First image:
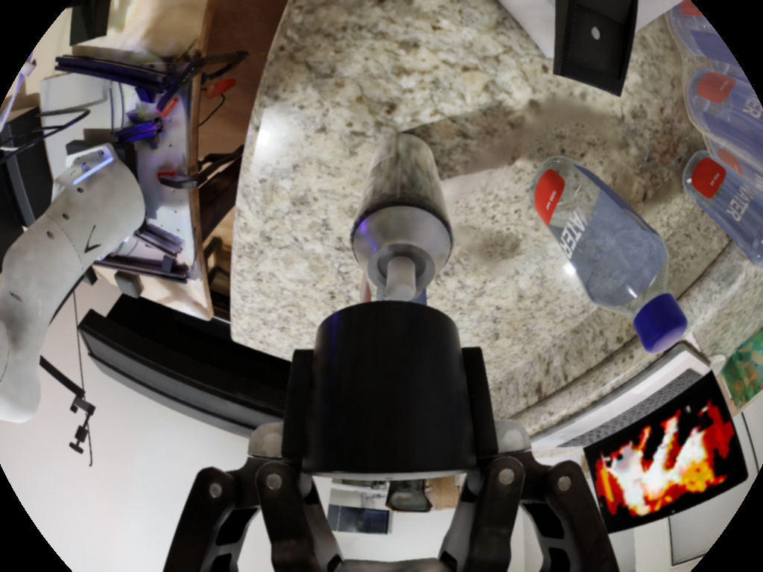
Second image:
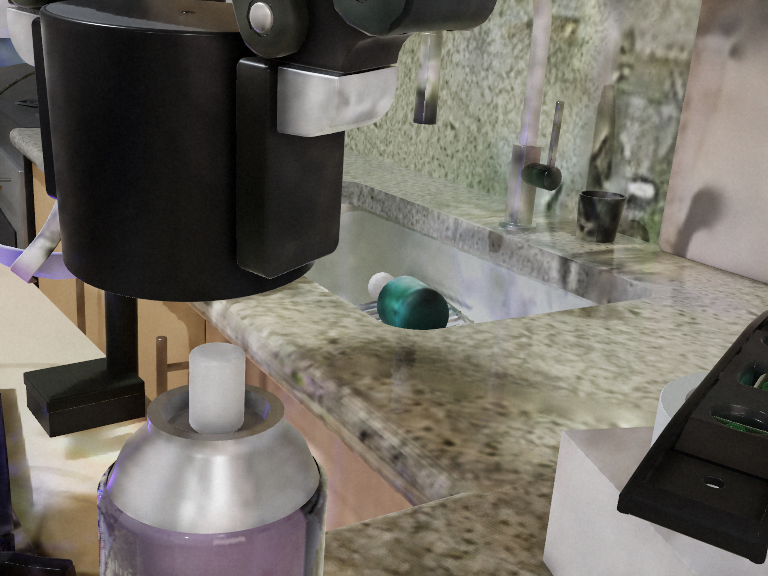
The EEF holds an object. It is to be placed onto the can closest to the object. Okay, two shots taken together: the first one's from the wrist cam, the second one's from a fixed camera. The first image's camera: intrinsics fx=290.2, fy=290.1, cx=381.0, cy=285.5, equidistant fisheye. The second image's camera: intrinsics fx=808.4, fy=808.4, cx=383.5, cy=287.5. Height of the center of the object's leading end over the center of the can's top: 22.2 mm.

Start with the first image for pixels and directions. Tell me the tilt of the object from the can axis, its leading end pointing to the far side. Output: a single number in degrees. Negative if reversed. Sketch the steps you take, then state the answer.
If it were straight, the object would be seen about 55° from end-on
It's seen about 61° from end-on
Its tail end leans 61 - 55 = 6° to the far side, so its leading end points to the near side
Answer: -6
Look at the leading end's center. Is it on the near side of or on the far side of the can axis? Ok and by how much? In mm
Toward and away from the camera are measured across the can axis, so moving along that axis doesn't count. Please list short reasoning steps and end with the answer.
The first image: leading end at (387, 342), can at (400, 293)
The second image: leading end at (194, 250), can at (217, 350)
Let g be the gap along the axis, d the offset away from the first image's camera, and s the offset to the right in the first image
s ≈ -4.2 mm
In the first image it looks 17.9 mm out along the axis: 0.71 g + 0.7 d + 0.02 s = 17.9
In the second image it looks 20.9 mm out along the axis: 0.93 g - 0.26 d - 0.27 s = 20.9
Solving: g = 22.2 mm, d = 3.2 mm
Answer: Far side, 3.2 mm
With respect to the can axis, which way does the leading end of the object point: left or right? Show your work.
Leading end at (387, 342)
30 mm back along its center line: (388, 424)
If it were straight, that would be at (381, 421)
The difference has a component of 7.1 px right
At about 3.24 px/mm, that's 7.1 / 3.24 = 2.2 mm
Its tail end leans asin(2.2 / 30) = 4° that way, so its leading end points left
Answer: Left
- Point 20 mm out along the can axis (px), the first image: (399, 333)
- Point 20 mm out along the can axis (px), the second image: (218, 261)
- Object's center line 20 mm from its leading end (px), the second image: (192, 156)
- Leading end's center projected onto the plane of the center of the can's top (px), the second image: (193, 348)
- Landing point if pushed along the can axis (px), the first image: (390, 298)
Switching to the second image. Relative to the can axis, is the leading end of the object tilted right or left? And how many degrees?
Right, 1°
